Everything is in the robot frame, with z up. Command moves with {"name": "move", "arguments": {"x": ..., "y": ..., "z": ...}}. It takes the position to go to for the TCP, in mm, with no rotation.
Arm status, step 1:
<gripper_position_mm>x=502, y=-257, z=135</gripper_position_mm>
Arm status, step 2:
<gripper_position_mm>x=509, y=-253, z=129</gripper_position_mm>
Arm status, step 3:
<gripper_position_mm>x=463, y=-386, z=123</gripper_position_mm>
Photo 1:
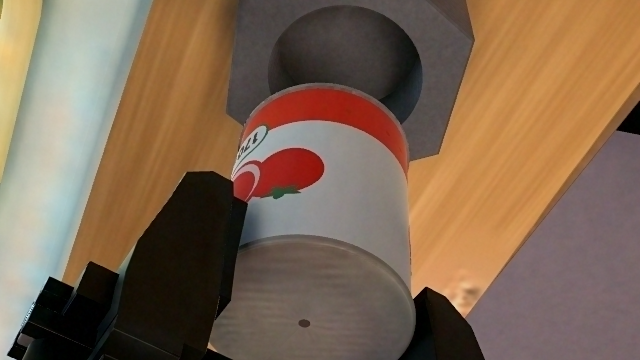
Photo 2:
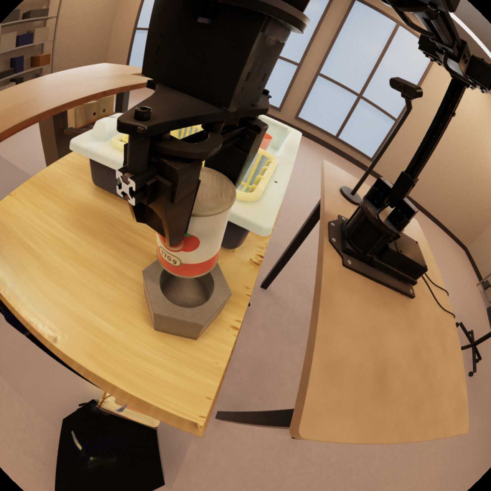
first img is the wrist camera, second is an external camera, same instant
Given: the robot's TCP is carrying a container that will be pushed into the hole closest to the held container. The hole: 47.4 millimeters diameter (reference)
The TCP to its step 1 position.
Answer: {"name": "move", "arguments": {"x": 502, "y": -257, "z": 135}}
